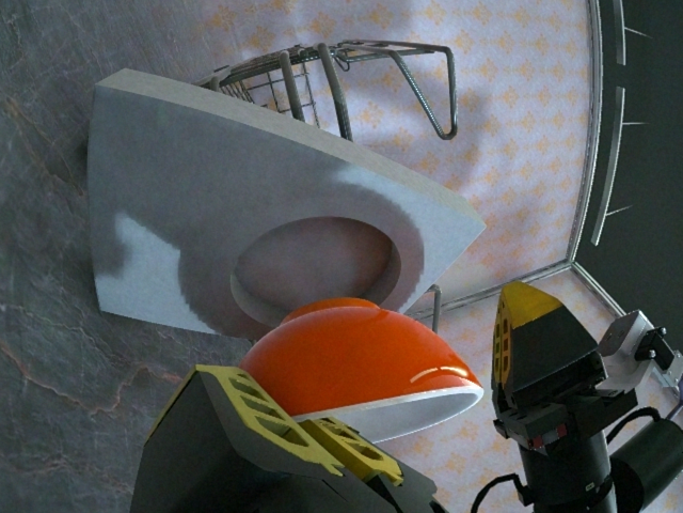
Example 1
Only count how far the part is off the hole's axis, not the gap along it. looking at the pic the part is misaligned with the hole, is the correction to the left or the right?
to the left
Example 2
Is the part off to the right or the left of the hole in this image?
The right
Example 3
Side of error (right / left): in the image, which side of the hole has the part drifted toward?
Right
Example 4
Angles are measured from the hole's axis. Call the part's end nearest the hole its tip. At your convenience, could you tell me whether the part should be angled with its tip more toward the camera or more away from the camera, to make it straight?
Away
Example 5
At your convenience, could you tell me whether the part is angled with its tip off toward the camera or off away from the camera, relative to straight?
Toward
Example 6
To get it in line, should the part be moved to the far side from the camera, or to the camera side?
To the camera side, 18.3 mm.
